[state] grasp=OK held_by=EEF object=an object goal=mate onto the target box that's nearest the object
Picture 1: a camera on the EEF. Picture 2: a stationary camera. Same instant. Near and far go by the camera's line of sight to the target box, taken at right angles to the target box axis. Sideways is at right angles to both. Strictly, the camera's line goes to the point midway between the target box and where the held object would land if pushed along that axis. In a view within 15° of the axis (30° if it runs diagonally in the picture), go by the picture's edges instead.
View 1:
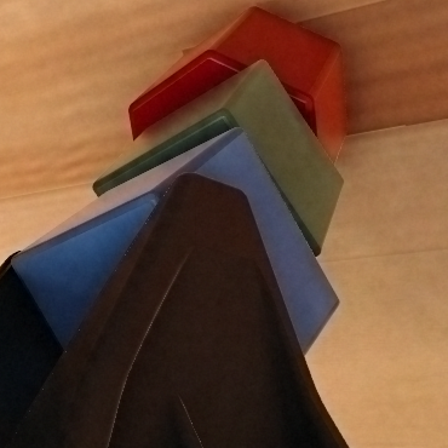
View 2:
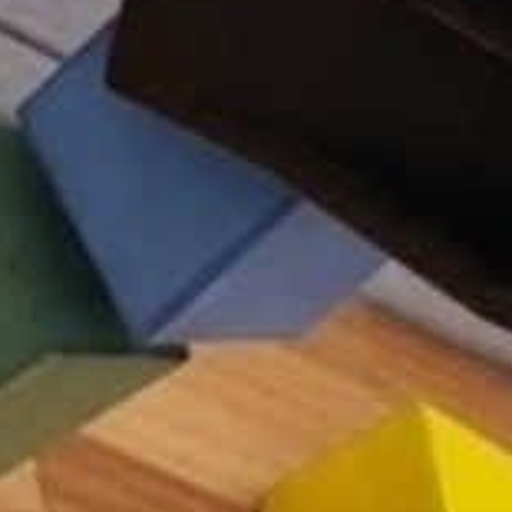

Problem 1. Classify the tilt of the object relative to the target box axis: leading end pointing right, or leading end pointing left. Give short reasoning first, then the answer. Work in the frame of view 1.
Leading end at (217, 243)
10 mm back along its center line: (189, 271)
If it were straight, that would be at (199, 274)
The difference has a component of 10.7 px left
At about 6.89 px/mm, that's 10.7 / 6.89 = 1.6 mm
Its tail end leans asin(1.6 / 10) = 9° that way, so its leading end points right
Answer: Right
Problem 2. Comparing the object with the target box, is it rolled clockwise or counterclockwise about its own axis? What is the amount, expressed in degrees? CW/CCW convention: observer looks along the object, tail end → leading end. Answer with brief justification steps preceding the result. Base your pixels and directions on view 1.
Across its leading end, its midline runs from (169, 159) to (264, 327)
Matched to the target box, that would run from (167, 160) to (267, 326)
So it's rolled about 2° clockwise
Answer: Clockwise, 2 degrees
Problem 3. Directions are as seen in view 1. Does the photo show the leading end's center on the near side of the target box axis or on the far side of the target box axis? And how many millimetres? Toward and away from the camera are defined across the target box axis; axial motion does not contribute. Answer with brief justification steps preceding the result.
View 1: leading end at (217, 243), target box at (200, 220)
View 2: leading end at (156, 227), target box at (74, 237)
Let g be the gap along the axis, d the offset away from view 1's camera, and s the offset to the right in view 1
s ≈ 4.3 mm
In view 1 it looks 1.7 mm out along the axis: 0.51 g + 0.86 d - 0.03 s = 1.7
In view 2 it looks 8.0 mm out along the axis: 0.88 g - 0.47 d + 0.08 s = 8.0
Solving: g = 7.5 mm, d = -2.3 mm
Answer: Near side, 2.3 mm
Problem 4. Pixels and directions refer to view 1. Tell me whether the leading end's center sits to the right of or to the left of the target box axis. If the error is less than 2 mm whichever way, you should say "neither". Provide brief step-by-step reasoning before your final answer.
Leading end at (217, 243), target box at (200, 220)
Gap along the axis ≈ 7.5 mm
Pushed straight on, it lands at (229, 222)
Its miss has a component of 26.3 px right
Scale that way ≈ 6.12 px/mm
Offset = 26.3 / 6.12 = 4.3 mm
Answer: Right
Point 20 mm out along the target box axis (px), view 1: (162, 279)
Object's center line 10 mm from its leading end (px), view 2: (215, 173)
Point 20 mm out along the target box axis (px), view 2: (214, 148)
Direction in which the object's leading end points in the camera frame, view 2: [-0.60, 0.58, 0.55]
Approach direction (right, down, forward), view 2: [-0.72, 0.48, 0.50]
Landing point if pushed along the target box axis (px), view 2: (105, 260)
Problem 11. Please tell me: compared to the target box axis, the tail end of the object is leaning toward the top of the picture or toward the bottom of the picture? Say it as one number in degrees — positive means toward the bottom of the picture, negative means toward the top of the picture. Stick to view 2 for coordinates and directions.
-8
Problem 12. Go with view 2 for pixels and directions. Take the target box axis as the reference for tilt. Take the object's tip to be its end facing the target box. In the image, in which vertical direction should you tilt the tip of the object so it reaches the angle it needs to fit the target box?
Up
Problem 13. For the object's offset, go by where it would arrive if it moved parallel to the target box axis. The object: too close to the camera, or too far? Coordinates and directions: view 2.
Too far
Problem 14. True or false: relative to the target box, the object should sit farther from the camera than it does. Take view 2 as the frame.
False
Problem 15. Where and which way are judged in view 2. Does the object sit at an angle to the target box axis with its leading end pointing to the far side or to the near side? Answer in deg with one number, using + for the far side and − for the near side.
4
